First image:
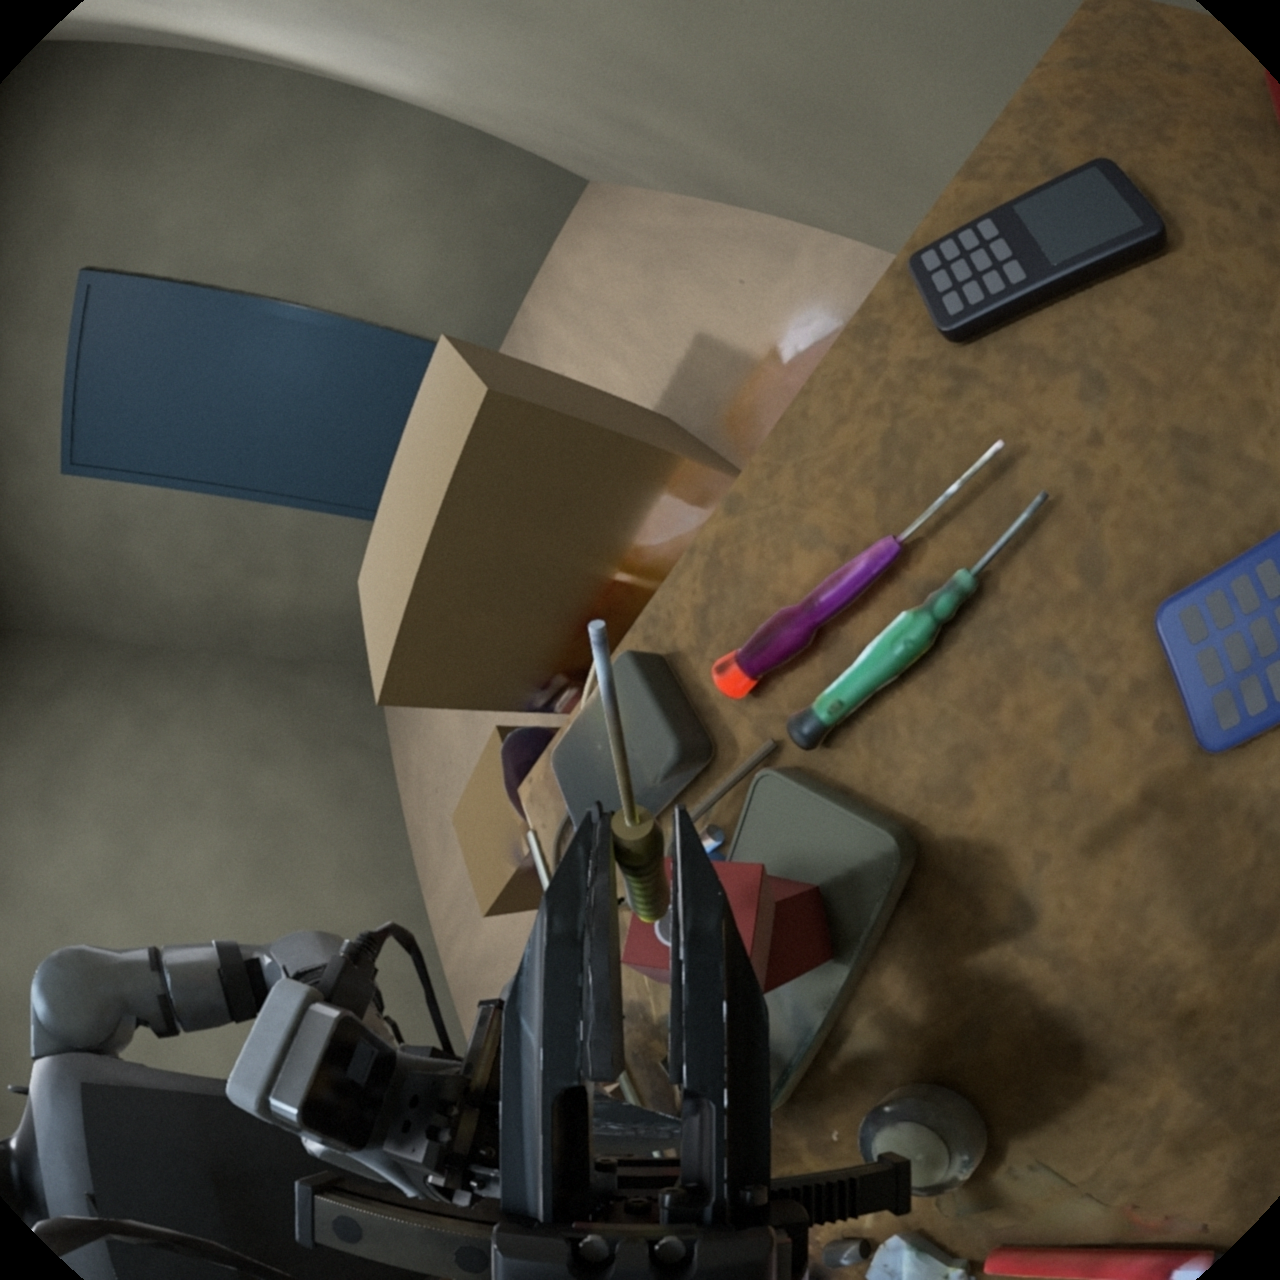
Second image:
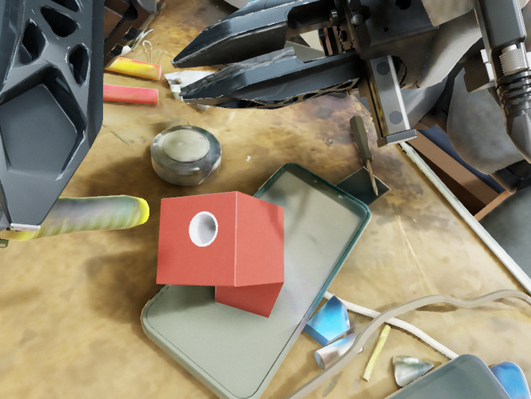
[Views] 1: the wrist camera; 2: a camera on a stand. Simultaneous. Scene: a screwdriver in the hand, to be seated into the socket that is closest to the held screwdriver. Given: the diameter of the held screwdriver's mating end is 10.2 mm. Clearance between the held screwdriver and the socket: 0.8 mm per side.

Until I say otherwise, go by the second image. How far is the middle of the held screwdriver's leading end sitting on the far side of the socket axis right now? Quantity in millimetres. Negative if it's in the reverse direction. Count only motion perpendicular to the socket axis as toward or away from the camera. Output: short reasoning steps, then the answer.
The second image: leading end at (141, 211), socket at (203, 228)
The first image: leading end at (652, 907), socket at (677, 924)
Let g be the gap along the axis, d the offset away from the second image's camera, and s the offset downward in the second image
s ≈ -2.6 mm
In the second image it looks 20.2 mm out along the axis: 0.6 g + 0.8 d + 0.01 s = 20.2
In the first image it looks 7.5 mm out along the axis: 0.32 g - 0.84 d + 0.43 s = 7.5
Solving: g = 31.4 mm, d = 1.7 mm
=> 1.7
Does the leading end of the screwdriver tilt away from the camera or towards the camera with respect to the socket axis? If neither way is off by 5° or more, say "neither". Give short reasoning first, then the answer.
If it were straight, the screwdriver would be seen about 46° from end-on
It's seen about 53° from end-on
Its rear end leans 53 - 46 = 7° away from the camera, so its leading end points towards the camera
=> towards
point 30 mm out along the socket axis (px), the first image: (650, 897)
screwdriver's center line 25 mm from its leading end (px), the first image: (641, 860)
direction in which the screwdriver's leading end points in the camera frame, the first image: [0.11, 0.77, 0.63]
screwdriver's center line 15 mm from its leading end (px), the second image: (96, 213)
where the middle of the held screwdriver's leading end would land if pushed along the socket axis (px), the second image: (200, 221)
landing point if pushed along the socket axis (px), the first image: (680, 934)
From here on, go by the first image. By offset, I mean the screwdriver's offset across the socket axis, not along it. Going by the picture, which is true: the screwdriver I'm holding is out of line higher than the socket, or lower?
lower
